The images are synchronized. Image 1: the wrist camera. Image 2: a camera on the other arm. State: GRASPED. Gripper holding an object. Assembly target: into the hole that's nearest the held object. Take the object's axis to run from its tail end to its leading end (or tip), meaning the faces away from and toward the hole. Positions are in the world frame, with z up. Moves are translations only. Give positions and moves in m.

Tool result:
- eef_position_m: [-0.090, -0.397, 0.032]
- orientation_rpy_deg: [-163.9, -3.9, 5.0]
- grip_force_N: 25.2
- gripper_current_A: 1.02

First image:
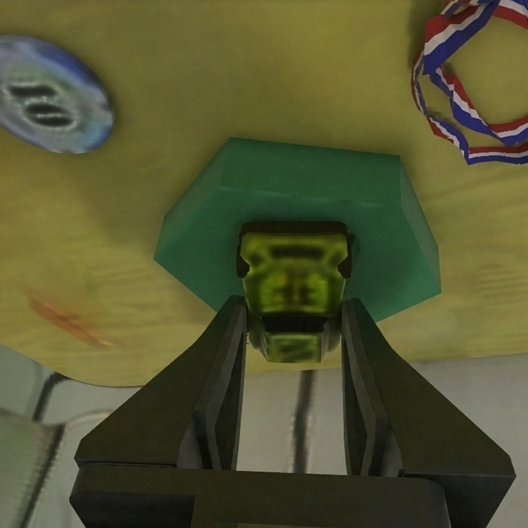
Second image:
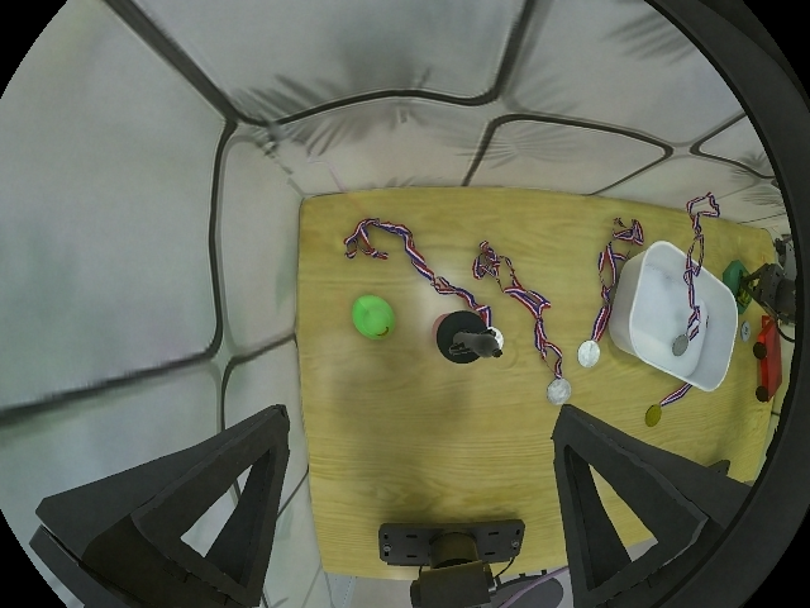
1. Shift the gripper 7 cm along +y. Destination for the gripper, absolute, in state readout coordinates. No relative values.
[-0.090, -0.327, 0.032]
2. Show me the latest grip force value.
25.2 N
